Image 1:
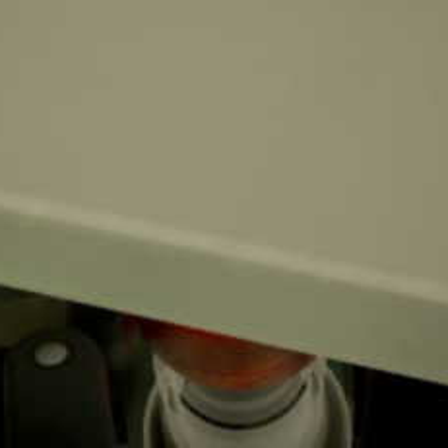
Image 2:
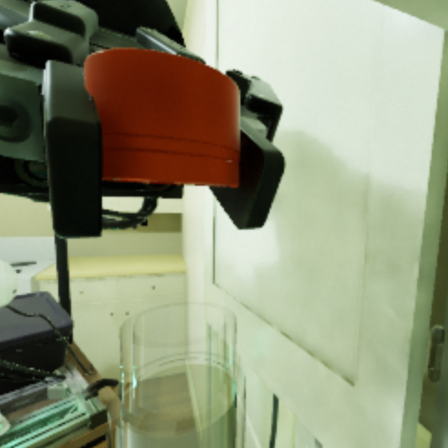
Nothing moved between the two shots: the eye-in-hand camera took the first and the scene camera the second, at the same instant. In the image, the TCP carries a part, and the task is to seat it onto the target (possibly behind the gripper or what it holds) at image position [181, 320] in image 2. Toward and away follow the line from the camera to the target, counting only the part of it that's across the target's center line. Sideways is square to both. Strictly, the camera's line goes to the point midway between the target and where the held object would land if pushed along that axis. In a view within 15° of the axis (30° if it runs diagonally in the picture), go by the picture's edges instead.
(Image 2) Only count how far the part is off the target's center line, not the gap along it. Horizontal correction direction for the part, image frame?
right

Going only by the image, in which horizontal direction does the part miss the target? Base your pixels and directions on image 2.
Leftward

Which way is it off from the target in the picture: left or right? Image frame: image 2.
Left

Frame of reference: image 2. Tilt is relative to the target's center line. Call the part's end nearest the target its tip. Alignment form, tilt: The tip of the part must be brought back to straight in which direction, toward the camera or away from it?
The tip must be brought back 1.5° toward the camera.

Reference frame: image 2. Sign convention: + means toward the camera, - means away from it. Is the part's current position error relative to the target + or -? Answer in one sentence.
The error is -.

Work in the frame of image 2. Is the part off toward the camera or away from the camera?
away from the camera

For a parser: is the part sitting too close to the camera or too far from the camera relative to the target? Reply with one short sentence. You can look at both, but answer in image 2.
It is too far from the camera.
